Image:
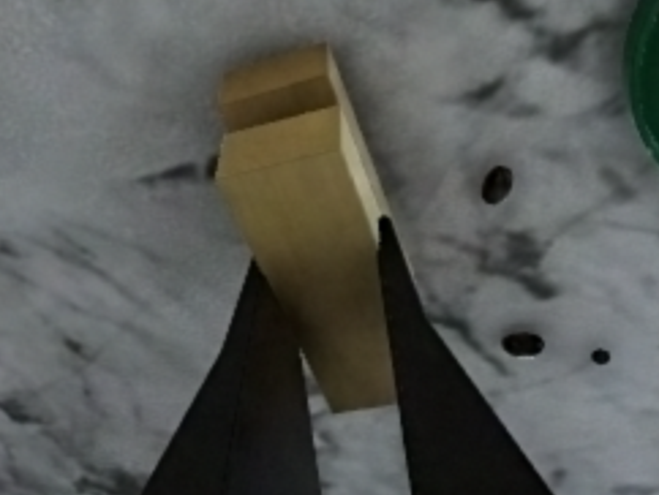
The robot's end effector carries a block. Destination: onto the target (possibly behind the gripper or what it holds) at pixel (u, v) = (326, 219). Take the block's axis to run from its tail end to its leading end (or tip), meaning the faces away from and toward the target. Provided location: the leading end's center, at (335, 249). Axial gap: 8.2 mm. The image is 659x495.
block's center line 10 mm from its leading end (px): (336, 282)
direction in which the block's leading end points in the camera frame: [0.07, -0.54, 0.84]
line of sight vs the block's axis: 44 degrees
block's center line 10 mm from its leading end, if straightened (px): (337, 282)
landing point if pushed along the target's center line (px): (335, 225)
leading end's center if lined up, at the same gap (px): (327, 243)
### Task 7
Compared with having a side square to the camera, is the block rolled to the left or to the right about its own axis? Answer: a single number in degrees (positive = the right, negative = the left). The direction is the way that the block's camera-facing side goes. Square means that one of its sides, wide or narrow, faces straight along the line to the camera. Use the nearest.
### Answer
-17
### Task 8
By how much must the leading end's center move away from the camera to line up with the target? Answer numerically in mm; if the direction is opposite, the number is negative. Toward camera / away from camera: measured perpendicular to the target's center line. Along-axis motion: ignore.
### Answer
-2.0
